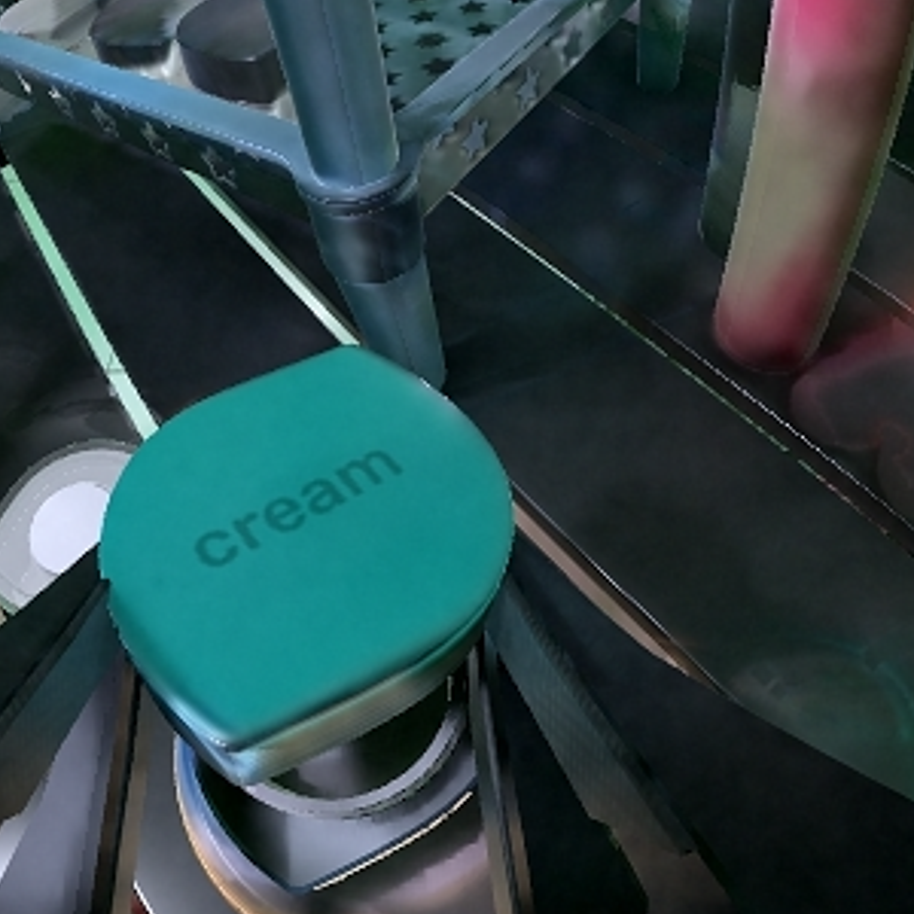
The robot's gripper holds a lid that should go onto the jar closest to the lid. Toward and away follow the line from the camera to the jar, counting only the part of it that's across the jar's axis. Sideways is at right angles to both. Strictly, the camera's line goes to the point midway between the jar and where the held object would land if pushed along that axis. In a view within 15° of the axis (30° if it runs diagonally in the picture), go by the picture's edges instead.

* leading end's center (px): [308, 572]
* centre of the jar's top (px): [326, 681]
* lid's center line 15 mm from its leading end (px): [304, 505]
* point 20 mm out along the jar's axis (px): [290, 640]
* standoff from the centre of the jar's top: 7 mm
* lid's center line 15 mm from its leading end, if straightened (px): [280, 524]
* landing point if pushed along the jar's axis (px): [319, 589]

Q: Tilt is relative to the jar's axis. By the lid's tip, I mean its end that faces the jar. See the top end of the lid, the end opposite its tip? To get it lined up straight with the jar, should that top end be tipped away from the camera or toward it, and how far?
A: Toward the camera, 3 degrees.

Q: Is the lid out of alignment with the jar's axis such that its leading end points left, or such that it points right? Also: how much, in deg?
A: left, 14 degrees

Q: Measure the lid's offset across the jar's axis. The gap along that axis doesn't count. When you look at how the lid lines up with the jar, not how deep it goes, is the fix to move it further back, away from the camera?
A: No
